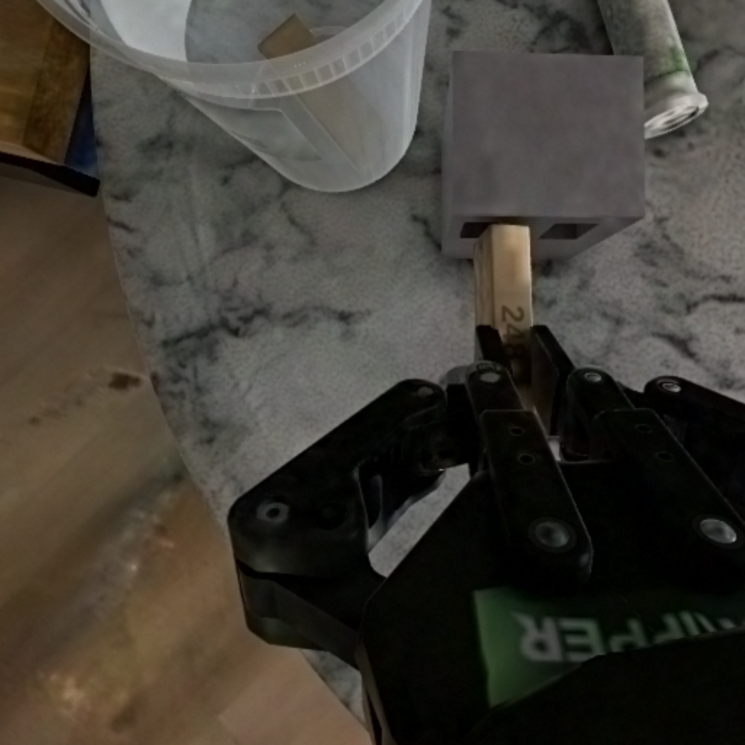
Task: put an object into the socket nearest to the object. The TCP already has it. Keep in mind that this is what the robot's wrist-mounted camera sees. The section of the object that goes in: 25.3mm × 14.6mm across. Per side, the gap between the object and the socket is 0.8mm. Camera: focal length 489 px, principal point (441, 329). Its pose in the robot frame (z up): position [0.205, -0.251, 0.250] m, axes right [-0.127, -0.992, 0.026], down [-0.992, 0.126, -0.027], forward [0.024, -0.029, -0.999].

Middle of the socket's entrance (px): (482, 230)
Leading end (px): (499, 234)
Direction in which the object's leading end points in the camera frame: [0.00, -0.99, 0.11]
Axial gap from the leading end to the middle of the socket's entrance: 3 mm
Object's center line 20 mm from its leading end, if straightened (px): (499, 288)
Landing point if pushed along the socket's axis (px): (499, 225)
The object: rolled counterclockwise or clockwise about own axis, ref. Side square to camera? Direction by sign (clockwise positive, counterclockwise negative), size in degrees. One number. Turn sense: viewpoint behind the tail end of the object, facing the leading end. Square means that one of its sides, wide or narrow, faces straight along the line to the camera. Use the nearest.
17.3
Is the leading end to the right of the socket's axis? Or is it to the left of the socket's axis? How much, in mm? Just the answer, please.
7 mm right
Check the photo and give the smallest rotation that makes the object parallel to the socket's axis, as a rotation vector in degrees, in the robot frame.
[-1, -5, 0]
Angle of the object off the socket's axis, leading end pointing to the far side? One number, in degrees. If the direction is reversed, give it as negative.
4.6
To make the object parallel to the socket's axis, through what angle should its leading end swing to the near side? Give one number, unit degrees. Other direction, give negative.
4.6
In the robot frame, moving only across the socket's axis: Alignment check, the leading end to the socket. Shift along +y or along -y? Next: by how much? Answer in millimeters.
5 mm +y
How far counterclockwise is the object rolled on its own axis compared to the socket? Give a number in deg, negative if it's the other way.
-7.7
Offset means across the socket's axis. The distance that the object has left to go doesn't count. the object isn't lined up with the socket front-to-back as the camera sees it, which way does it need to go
back, away from the camera
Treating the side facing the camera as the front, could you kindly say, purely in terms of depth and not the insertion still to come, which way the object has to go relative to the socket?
Toward the back
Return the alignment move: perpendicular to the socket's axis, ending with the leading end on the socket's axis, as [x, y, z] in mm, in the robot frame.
[0.7, 5.5, -8.2]
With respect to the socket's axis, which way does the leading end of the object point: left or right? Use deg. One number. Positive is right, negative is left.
-0.6
